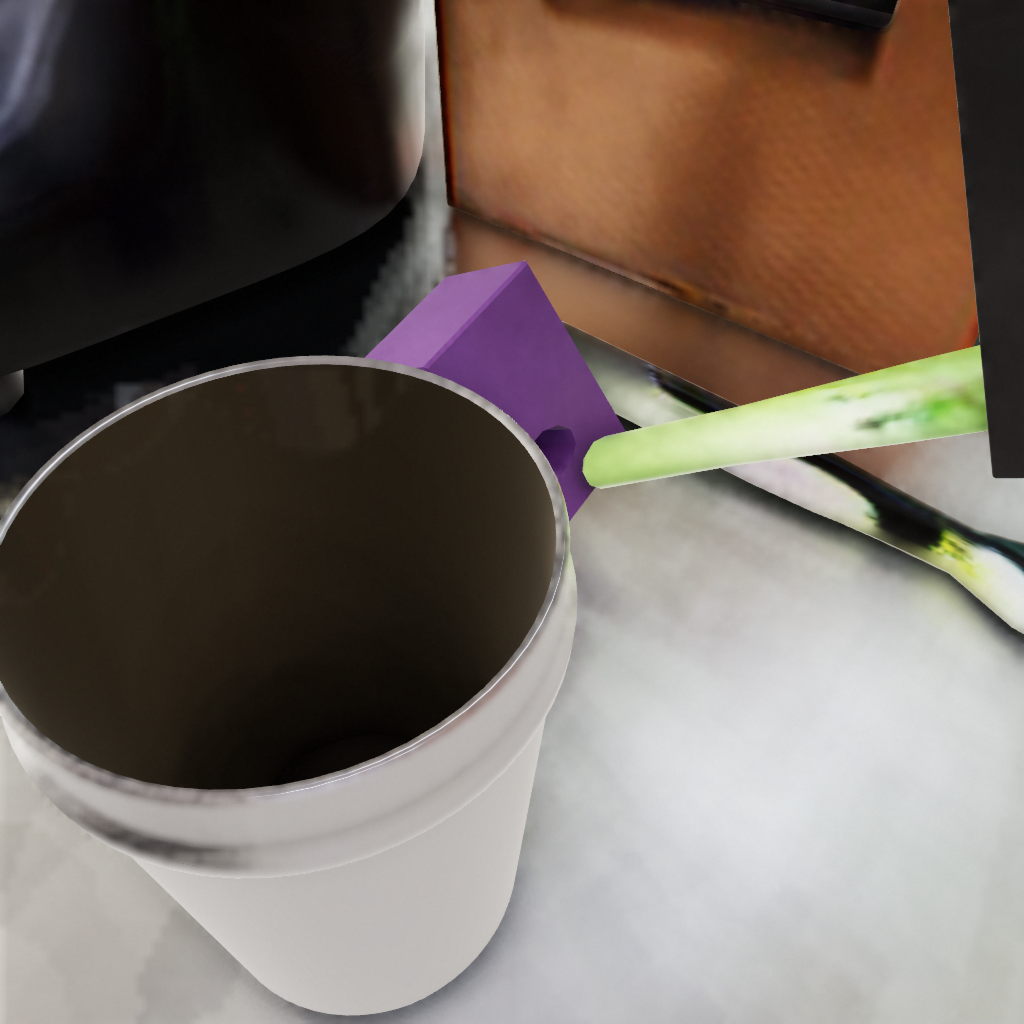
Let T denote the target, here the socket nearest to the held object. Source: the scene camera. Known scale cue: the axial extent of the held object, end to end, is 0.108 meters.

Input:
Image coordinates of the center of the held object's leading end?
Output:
[594, 464]

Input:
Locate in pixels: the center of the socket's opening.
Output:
[551, 453]

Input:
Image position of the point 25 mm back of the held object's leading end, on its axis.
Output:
[720, 439]

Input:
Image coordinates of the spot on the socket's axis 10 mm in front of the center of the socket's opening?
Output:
[593, 454]

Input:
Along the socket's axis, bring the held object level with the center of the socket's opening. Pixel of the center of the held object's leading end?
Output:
[578, 463]

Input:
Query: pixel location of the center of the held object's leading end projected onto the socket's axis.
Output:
[567, 453]

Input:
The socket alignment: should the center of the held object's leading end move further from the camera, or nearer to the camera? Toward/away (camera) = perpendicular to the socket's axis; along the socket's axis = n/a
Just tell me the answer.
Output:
nearer

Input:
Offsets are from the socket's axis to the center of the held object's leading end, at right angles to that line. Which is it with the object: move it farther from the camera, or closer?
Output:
Move it closer to the camera, 7 mm.

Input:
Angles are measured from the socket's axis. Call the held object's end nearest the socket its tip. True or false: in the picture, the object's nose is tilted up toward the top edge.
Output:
False

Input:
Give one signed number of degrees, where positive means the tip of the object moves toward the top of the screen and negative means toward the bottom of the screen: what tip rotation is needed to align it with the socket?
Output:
10

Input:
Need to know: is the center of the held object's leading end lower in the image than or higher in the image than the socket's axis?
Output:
lower

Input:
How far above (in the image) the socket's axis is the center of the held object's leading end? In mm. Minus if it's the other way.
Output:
-2

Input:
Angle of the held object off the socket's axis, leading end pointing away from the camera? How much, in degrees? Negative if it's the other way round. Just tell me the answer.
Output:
-6
